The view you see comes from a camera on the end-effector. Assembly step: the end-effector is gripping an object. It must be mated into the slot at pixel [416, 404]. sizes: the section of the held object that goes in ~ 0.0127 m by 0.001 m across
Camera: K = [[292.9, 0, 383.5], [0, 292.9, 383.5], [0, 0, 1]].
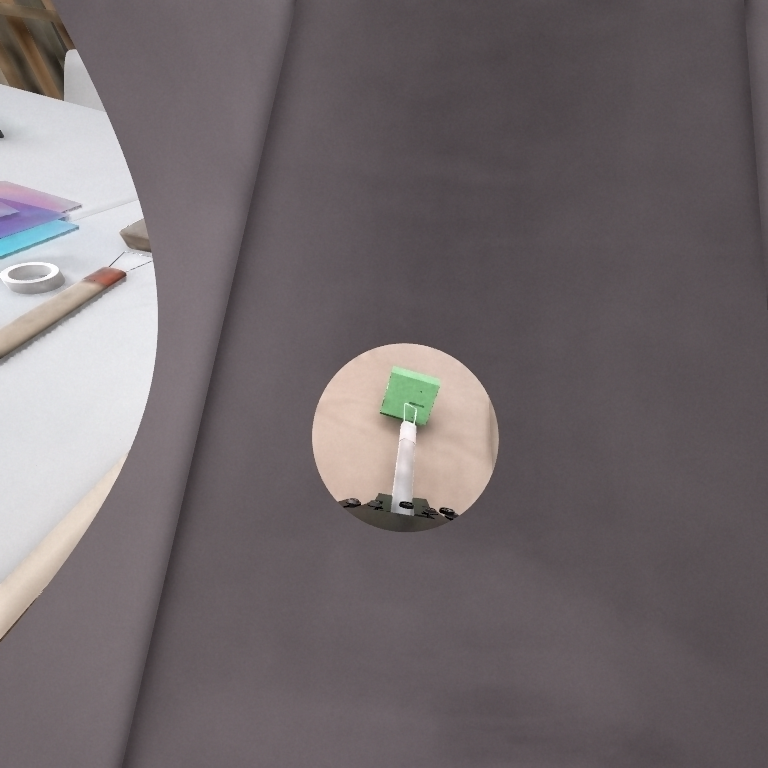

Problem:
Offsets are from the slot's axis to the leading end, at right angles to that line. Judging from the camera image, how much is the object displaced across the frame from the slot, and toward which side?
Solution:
5.1 mm toward the left
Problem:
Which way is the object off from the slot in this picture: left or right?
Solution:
left
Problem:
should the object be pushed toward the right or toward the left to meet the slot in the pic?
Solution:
toward the right
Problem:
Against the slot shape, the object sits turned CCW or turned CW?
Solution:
CW
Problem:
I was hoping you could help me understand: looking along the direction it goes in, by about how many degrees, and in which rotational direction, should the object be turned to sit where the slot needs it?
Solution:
14° counterclockwise
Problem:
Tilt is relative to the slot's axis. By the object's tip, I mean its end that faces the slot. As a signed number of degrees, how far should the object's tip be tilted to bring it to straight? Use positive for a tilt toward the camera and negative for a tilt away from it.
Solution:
-9°
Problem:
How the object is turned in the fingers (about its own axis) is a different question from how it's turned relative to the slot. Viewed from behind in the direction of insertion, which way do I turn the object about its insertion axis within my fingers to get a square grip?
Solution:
Anticlockwise
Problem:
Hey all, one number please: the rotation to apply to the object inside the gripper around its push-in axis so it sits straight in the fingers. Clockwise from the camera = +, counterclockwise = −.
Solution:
-25°
